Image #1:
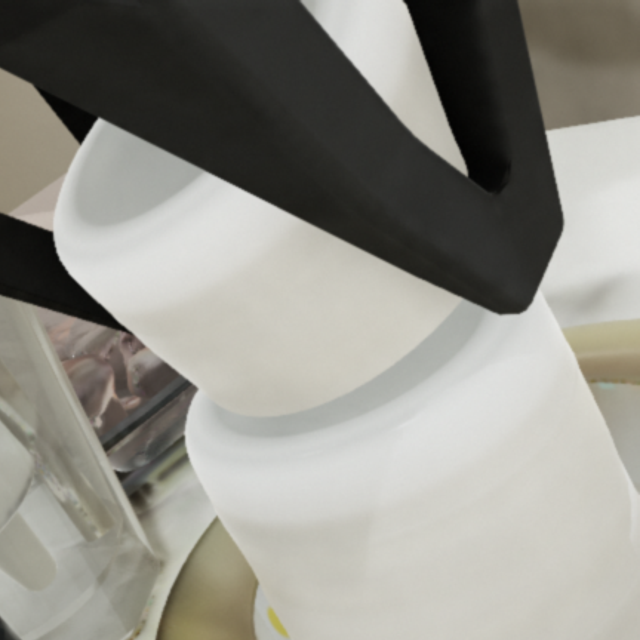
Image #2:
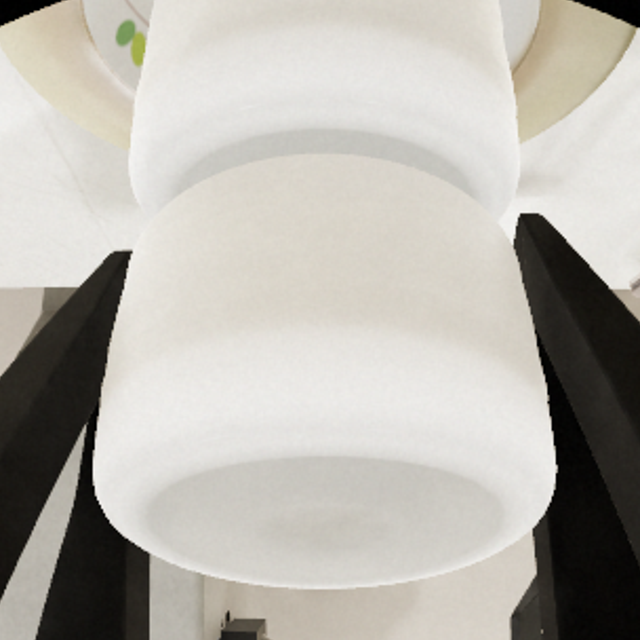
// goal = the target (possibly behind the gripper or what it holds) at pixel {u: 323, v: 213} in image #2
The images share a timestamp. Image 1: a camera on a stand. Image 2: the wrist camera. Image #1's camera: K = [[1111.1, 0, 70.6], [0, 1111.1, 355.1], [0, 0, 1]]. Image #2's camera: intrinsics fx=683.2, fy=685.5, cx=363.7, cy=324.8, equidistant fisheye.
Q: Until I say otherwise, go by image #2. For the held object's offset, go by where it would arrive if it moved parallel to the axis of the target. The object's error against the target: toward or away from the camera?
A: Away
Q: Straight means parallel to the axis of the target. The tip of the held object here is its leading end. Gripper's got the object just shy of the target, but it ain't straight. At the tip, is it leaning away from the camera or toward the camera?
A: Away
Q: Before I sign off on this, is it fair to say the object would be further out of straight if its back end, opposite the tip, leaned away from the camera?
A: No
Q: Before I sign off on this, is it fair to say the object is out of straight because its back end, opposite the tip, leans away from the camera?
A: No
